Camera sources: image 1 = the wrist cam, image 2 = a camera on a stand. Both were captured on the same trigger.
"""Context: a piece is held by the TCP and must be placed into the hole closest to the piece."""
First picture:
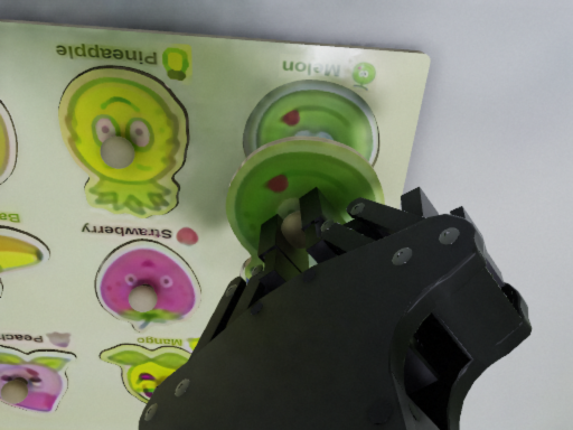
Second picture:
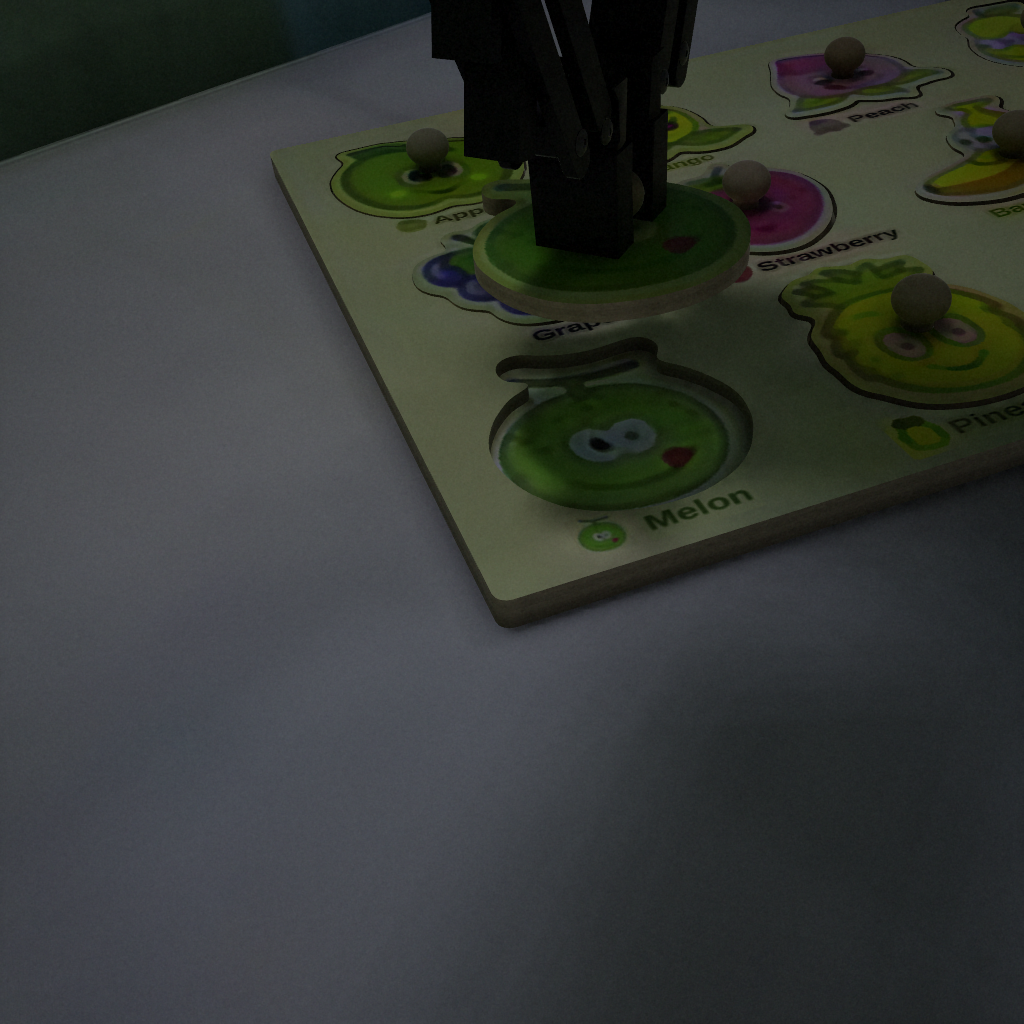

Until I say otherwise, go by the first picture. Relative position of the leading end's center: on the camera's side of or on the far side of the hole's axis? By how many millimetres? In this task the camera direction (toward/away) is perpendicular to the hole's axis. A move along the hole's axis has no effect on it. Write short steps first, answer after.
The first picture: leading end at [305, 221], hole at [310, 159]
The second picture: leading end at [596, 241], hole at [606, 413]
Let g be the gap along the axis, d the offset away from the first picture's camera, and s the offset to the right in the first picture
s ≈ -5.0 mm
In the first picture it looks 21.3 mm out along the axis: 0.37 g + 0.93 d + 0.03 s = 21.3
In the second picture it looks 34.5 mm out along the axis: 0.81 g + 0.49 d - 0.33 s = 34.5
Solving: g = 35.0 mm, d = 9.1 mm
Answer: far side, 9.1 mm
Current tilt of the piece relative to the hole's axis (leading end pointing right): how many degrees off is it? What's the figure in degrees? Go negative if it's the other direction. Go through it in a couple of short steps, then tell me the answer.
Leading end at [305, 221]
10 mm back along its center line: [306, 236]
If it were straight, that would be at [306, 236]
The difference has a component of 0.2 px left
At about 2.98 px/mm, that's 0.2 / 2.98 = 0.1 mm
Its rear end leans asin(0.1 / 10) = 1° that way, so its leading end points right
Answer: 1
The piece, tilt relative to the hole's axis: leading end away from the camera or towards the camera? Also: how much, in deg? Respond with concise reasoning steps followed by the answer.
If it were straight, the piece would be seen about 29° from end-on
It's seen about 30° from end-on
Its rear end leans 30 - 29 = 1° away from the camera, so its leading end points towards the camera
Answer: towards, 1°
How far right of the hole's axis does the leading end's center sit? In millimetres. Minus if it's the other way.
-5.0
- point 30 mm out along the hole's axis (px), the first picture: [315, 191]
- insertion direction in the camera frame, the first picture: [-0.01, -0.48, 0.88]
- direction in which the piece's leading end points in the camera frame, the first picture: [0.00, -0.48, 0.87]
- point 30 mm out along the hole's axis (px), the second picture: [602, 289]
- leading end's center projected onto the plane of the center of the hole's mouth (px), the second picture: [601, 386]
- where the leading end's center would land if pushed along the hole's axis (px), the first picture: [301, 181]
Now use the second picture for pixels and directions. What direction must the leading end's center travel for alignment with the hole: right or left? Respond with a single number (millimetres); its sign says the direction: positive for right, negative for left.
0.9
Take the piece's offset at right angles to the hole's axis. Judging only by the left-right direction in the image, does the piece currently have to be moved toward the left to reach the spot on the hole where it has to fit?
No
